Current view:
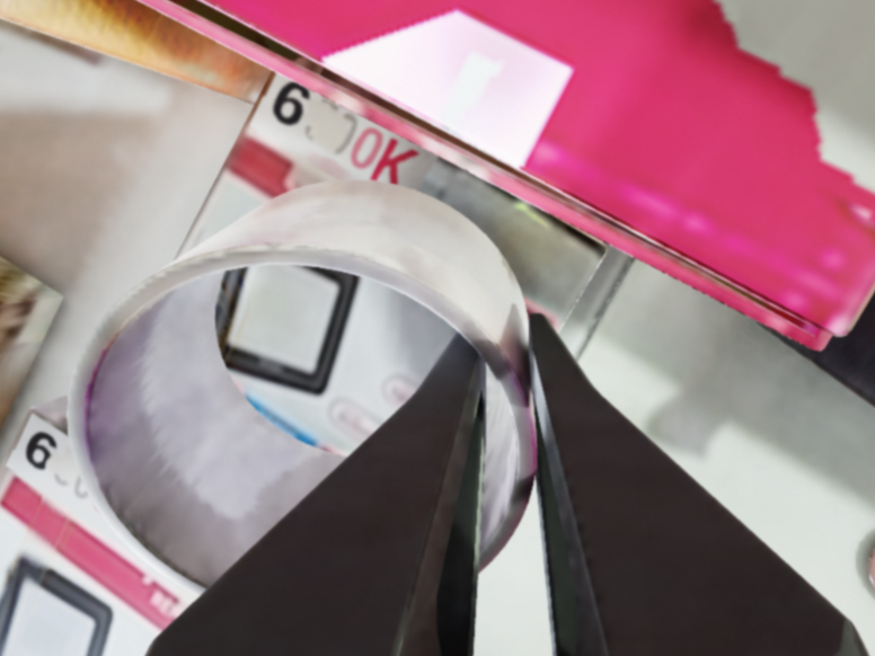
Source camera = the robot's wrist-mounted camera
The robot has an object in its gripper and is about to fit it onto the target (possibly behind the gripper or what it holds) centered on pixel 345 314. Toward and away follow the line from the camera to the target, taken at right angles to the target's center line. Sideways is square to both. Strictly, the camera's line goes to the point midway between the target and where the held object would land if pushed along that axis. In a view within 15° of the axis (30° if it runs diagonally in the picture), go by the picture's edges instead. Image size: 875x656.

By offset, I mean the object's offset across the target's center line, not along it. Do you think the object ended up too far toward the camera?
Yes

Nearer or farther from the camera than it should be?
nearer

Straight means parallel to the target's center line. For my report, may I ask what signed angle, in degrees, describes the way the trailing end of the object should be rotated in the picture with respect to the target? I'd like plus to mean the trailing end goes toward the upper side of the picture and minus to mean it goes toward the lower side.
+18.7°

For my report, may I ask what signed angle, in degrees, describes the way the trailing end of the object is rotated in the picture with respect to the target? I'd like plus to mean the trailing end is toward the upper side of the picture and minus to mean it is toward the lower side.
-18.7°

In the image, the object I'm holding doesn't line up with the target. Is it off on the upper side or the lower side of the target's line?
lower

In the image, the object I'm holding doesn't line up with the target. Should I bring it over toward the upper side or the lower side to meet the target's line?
upper
